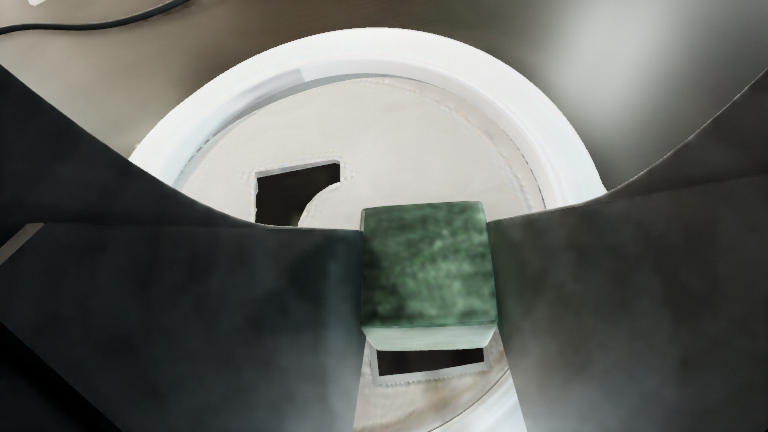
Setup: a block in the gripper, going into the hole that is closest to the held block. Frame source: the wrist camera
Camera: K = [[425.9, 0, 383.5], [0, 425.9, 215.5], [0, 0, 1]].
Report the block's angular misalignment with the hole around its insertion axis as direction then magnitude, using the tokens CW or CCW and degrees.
CW 8
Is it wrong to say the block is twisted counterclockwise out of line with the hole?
Yes
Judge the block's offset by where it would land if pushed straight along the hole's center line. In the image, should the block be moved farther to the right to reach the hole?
No
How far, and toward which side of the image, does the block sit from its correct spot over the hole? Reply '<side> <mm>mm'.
right 1.8mm
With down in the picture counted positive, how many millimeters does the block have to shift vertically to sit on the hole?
3.1 mm
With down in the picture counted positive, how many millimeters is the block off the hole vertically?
-3.1 mm
